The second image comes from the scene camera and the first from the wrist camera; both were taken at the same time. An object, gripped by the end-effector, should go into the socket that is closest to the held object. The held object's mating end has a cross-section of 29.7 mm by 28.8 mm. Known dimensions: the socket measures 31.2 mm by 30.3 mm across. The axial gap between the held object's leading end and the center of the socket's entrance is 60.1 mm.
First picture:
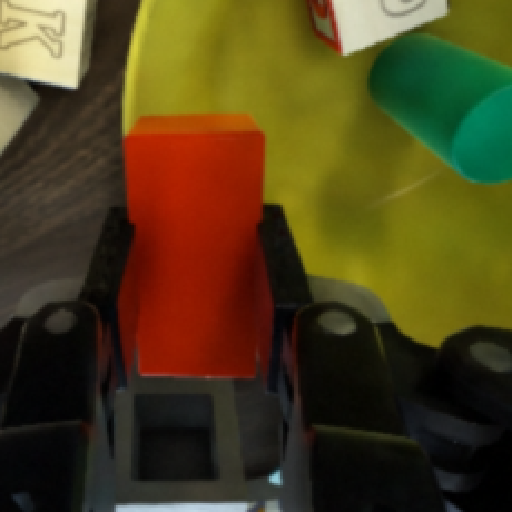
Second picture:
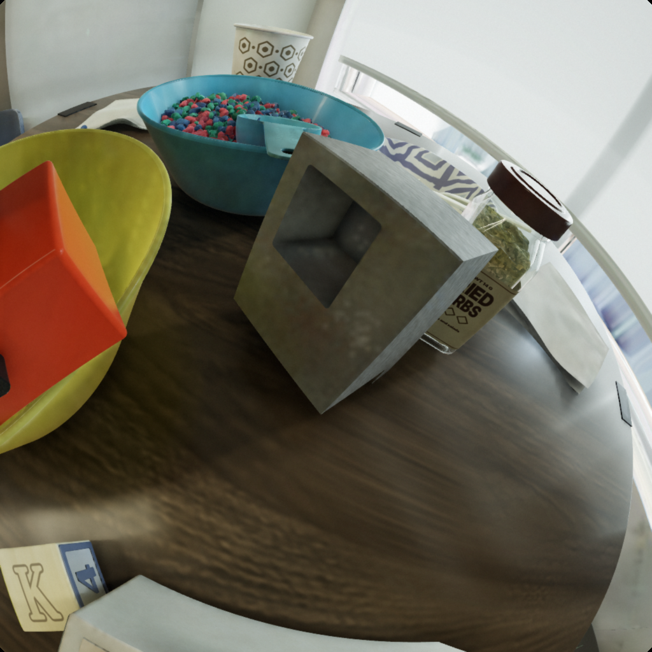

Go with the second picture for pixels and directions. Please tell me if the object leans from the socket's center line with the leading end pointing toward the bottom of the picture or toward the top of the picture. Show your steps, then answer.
Leading end at (84, 247)
10 mm back along its center line: (44, 273)
If it were straight, that would be at (37, 258)
The difference has a component of 15.6 px toward the bottom of the picture
At about 5.24 px/mm, that's 15.6 / 5.24 = 3.0 mm
Its tail end leans asin(3.0 / 10) = 17° that way, so its leading end points toward the top of the picture
Final answer: up
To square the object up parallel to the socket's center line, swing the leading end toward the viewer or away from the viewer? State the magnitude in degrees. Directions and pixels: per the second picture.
away, 15°
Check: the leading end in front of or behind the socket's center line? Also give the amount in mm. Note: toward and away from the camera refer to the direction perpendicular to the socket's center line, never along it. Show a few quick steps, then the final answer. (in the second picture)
The second picture: leading end at (84, 247), socket at (318, 236)
The first picture: leading end at (196, 343), socket at (174, 434)
Let g be the gap along the axis, d the offset away from the second picture's camera, and s the offset downward in the second picture
s ≈ -5.0 mm
In the second picture it looks 44.6 mm out along the axis: 0.67 g + 0.74 d + 0.03 s = 44.6
In the first picture it looks 7.6 mm across the axis (right is positive): 0.79 d - 0.62 s = 7.6
Solving: g = 60.5 mm, d = 5.7 mm
Final answer: behind, 5.7 mm
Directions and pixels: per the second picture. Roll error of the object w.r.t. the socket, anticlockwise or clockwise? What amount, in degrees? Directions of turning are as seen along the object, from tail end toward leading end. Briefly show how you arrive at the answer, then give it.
Across its leading end, its midline runs from (53, 193) to (110, 287)
Matched to the socket, that would run from (53, 190) to (111, 290)
So it's rolled about 4° clockwise
Final answer: clockwise, 4°
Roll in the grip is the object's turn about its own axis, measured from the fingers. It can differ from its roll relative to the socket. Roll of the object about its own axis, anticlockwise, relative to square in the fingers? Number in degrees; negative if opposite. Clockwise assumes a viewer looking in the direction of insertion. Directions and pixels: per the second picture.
-1
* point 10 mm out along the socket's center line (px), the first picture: (173, 422)
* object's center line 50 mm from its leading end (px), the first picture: (194, 164)
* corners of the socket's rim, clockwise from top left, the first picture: (133, 394), (212, 392), (220, 480), (130, 481)
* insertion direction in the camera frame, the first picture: [0.05, 0.72, 0.69]
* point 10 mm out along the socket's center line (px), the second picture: (292, 238)
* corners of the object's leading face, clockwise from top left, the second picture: (50, 156), (97, 247), (130, 336), (61, 248)
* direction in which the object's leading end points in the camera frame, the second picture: [0.78, -0.49, 0.40]
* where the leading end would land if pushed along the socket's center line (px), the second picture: (302, 220)
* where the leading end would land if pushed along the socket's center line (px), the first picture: (195, 434)
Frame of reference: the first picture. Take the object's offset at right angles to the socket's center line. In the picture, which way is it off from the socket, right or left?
right
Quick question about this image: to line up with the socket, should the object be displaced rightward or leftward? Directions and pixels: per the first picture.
It should be displaced leftward.
